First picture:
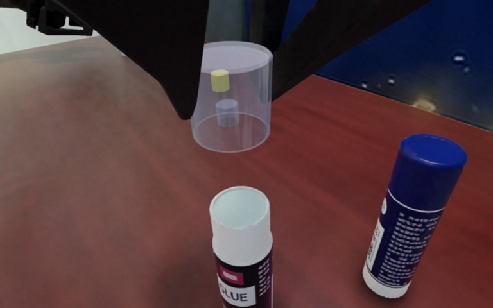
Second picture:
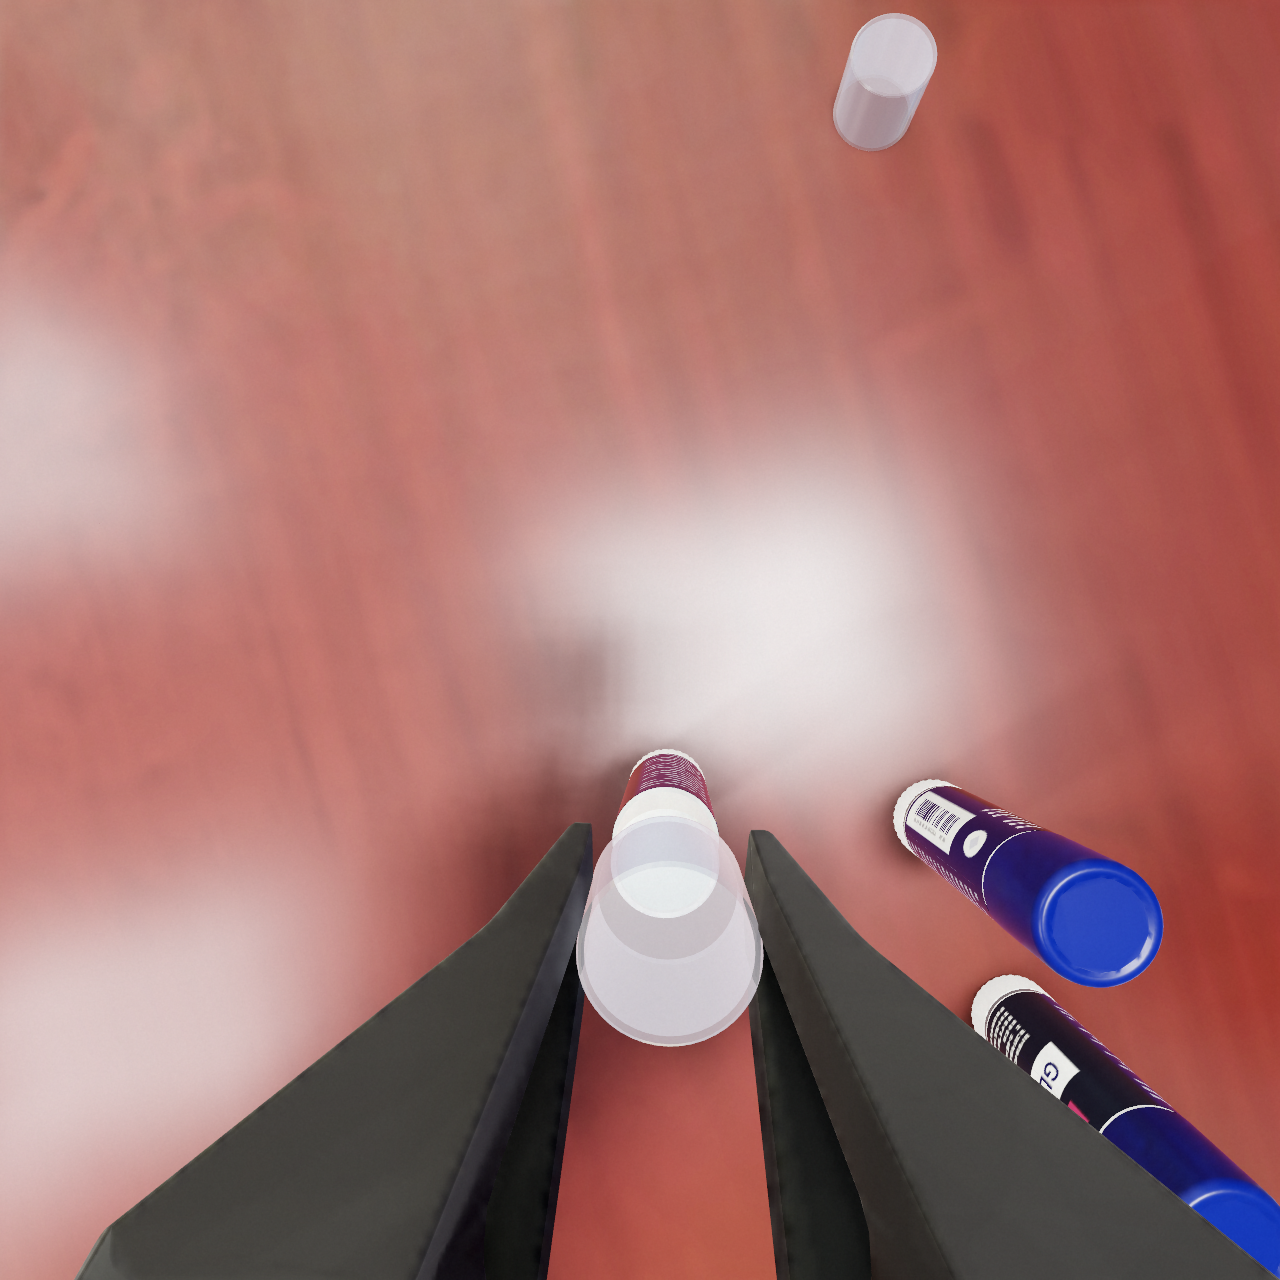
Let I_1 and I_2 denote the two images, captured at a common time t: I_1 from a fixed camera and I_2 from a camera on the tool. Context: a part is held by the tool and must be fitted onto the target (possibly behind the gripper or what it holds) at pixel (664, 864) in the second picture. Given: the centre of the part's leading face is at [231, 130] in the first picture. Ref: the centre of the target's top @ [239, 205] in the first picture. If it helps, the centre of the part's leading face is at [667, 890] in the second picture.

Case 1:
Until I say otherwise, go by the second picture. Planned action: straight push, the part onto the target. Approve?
Not yet. Swing the part's back end 2° up in the image, pivoting on its leading end. Move the part 0.7 mm left and 4.0 mm down in the image. Then push it straight on.
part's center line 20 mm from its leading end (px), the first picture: [228, 70]
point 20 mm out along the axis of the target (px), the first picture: [236, 162]
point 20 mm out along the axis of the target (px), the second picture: [664, 895]
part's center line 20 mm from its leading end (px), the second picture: [669, 941]
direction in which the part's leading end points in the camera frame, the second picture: [0.02, -0.02, 1.00]
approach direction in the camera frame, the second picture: [0.04, 0.02, 1.00]
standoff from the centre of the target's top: 30.0 mm
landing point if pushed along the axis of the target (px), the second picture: [668, 844]
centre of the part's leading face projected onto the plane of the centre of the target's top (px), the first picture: [237, 198]
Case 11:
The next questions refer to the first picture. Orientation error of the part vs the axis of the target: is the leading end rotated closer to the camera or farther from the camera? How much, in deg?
farther, 2°
